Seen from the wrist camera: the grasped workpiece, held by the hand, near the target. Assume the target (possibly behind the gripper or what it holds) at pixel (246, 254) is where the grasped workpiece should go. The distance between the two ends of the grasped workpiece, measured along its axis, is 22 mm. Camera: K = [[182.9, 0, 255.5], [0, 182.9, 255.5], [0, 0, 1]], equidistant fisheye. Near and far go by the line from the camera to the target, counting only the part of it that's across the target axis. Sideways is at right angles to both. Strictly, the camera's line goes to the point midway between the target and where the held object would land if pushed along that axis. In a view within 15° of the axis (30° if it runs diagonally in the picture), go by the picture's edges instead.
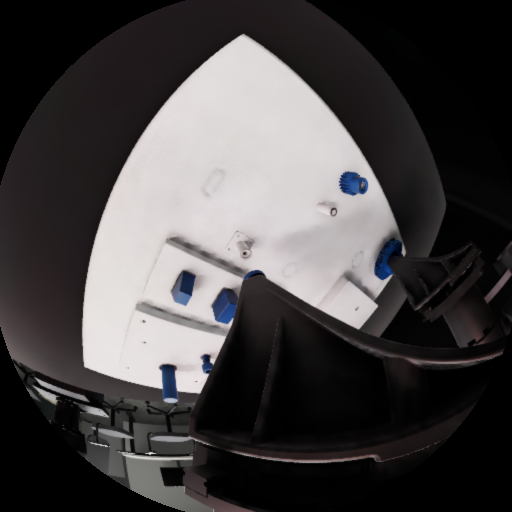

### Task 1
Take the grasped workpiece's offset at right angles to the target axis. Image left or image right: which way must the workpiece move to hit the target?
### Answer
Image right

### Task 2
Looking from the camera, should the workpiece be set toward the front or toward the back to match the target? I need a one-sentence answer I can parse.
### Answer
It should be set toward the front.

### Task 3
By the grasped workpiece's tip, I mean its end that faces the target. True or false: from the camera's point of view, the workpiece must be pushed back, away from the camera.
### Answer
False

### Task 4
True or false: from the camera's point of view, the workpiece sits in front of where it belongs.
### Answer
False
